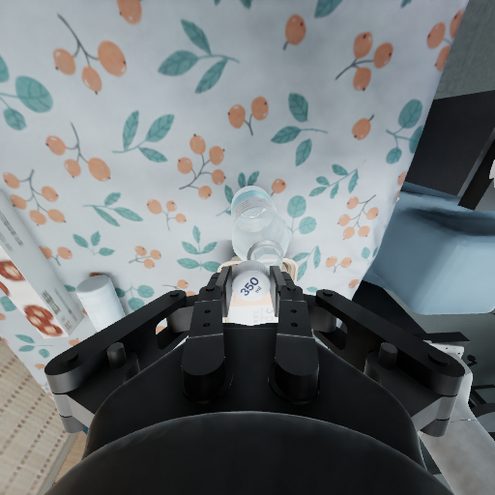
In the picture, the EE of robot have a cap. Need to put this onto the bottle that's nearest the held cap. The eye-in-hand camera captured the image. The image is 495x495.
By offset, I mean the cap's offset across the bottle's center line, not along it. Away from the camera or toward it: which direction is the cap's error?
Away from the camera.
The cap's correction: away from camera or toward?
Toward the camera.
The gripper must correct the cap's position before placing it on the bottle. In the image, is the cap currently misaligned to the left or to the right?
To the left
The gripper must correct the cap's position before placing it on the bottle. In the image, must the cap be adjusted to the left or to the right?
To the right
